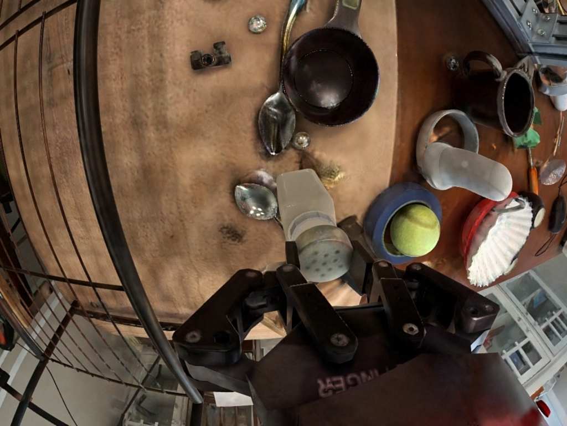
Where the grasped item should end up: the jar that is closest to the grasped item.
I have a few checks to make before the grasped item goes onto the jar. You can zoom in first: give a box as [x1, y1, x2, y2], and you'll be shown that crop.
[260, 180, 370, 290]
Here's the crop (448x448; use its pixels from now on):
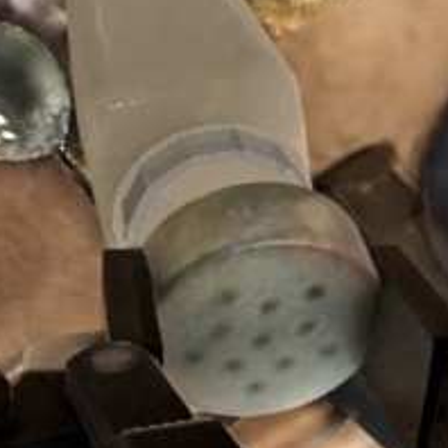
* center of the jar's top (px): (223, 237)
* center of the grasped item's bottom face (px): (247, 274)
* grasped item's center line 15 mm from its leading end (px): (262, 333)
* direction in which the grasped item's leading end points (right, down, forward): [-0.05, -0.53, 0.85]
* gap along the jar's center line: 10.3 mm
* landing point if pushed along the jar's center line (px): (236, 242)
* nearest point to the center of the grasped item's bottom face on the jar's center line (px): (234, 269)

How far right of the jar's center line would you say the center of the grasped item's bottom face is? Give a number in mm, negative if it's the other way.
1.9

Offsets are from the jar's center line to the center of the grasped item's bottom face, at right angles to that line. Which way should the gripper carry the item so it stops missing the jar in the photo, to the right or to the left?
It should carry it to the left.

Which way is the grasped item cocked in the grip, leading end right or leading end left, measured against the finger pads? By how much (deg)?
left, 1°

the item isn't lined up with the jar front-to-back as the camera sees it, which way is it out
back, away from the camera

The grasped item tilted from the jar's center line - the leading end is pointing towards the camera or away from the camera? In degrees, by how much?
towards, 4°
